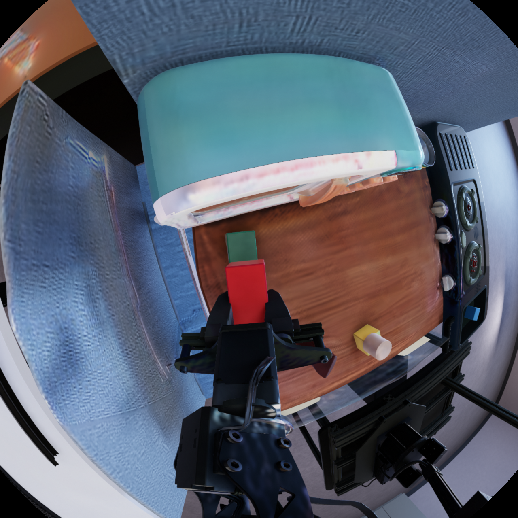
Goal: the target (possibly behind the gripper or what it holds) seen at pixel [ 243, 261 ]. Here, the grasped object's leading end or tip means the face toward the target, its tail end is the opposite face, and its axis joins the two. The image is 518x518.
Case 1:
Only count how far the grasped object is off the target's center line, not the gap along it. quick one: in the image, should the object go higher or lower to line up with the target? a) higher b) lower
a
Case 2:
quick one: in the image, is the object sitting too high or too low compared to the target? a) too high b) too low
b
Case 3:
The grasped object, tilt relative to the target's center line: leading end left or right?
Right
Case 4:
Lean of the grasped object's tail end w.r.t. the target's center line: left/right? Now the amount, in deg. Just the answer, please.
Left, 12.3°
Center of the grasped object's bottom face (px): x=250, y=294
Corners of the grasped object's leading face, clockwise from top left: x=229, y=262, x=263, y=258, x=270, y=324, x=237, y=326
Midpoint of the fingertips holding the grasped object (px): x=250, y=301
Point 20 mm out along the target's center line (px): x=246, y=263
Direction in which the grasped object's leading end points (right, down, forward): [0.00, -0.11, 0.99]
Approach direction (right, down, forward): [-0.21, -0.09, 0.97]
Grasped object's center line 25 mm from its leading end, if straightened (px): x=256, y=301
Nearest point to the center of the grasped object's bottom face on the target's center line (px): x=250, y=265
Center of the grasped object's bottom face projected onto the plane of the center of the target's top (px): x=243, y=285
